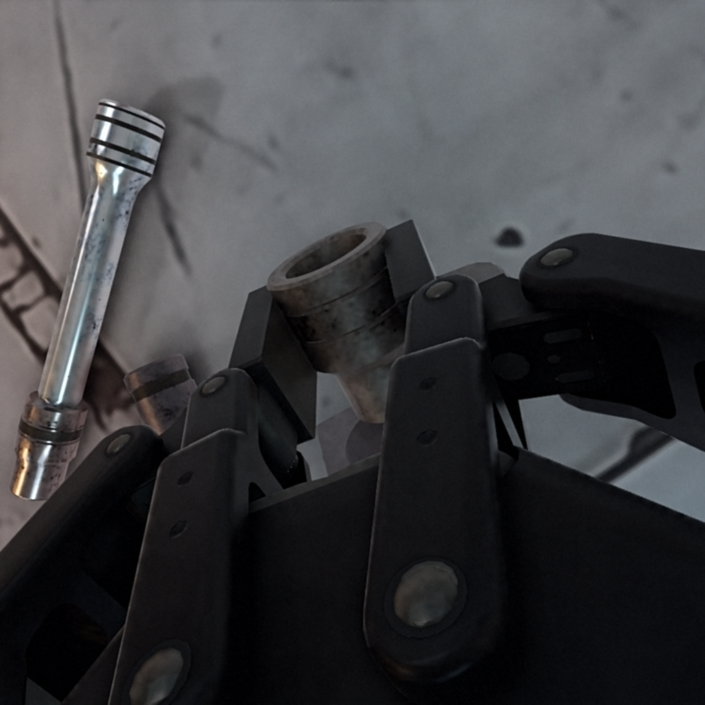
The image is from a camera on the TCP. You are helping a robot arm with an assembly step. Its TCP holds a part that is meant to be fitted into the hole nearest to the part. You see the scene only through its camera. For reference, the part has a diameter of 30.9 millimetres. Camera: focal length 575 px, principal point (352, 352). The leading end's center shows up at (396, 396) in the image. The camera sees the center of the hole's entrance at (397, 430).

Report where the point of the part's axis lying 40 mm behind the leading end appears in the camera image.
(328, 262)

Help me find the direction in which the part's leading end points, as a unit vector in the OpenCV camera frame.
[0.43, 0.81, 0.40]

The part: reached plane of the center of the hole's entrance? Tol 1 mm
no

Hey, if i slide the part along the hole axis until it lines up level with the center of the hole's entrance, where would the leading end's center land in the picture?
(414, 428)

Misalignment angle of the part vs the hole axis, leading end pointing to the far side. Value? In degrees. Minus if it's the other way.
-4.3

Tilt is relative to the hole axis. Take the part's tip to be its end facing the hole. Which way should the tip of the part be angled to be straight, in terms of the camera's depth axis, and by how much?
Away from the camera, 4.3°

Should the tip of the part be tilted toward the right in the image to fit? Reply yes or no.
yes

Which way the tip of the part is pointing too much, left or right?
It points too much to the left.

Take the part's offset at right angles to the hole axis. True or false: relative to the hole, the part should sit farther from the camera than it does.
True

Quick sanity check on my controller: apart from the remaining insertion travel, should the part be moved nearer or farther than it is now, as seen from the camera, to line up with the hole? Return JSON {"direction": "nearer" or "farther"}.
{"direction": "farther"}
